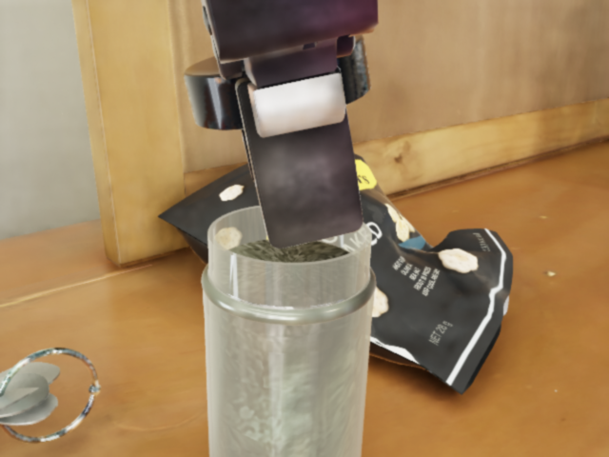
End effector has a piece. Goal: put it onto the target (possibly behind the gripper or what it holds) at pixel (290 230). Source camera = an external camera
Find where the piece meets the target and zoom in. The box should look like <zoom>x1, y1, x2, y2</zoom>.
<zoom>130, 20, 450, 340</zoom>
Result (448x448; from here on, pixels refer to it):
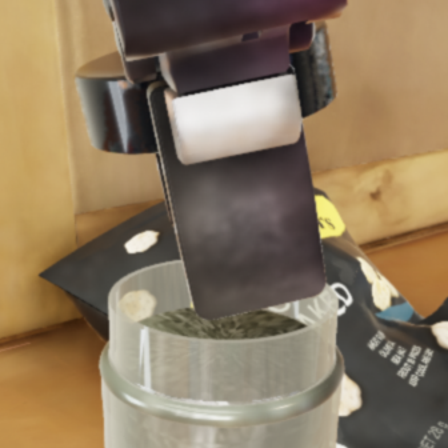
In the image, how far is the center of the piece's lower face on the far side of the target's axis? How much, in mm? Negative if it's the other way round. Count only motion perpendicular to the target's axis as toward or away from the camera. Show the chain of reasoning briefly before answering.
Bottom at (213, 114), target at (223, 294)
Gap along the axis ≈ 28.9 mm
Pushed straight on, it lands at (211, 267)
Its miss has a component of 27.2 px away from the camera
Scale that way ≈ 1.92 px/mm
Offset = 27.2 / 1.92 = 14.2 mm
So: +14.2
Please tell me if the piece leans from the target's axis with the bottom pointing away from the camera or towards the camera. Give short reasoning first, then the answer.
If it were straight, the piece would be seen about 80° from end-on
It's seen about 78° from end-on
Its back end leans 80 - 78 = 2° towards the camera, so its bottom points away from the camera
So: away
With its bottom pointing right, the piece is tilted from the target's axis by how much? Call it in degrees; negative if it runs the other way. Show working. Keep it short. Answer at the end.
Bottom at (213, 114)
10 mm back along its center line: (201, 58)
If it were straight, that would be at (214, 57)
The difference has a component of 12.4 px left
At about 5.76 px/mm, that's 12.4 / 5.76 = 2.2 mm
Its back end leans asin(2.2 / 10) = 13° that way, so its bottom points right
So: +13
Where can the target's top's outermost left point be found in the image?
(108, 292)
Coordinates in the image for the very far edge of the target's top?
(223, 257)
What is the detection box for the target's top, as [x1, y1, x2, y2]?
[109, 257, 337, 342]
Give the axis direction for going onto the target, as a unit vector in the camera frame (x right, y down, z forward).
[-0.03, 0.93, 0.36]
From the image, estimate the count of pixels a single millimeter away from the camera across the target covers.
2.1
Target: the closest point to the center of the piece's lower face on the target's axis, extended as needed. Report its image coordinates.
(227, 130)
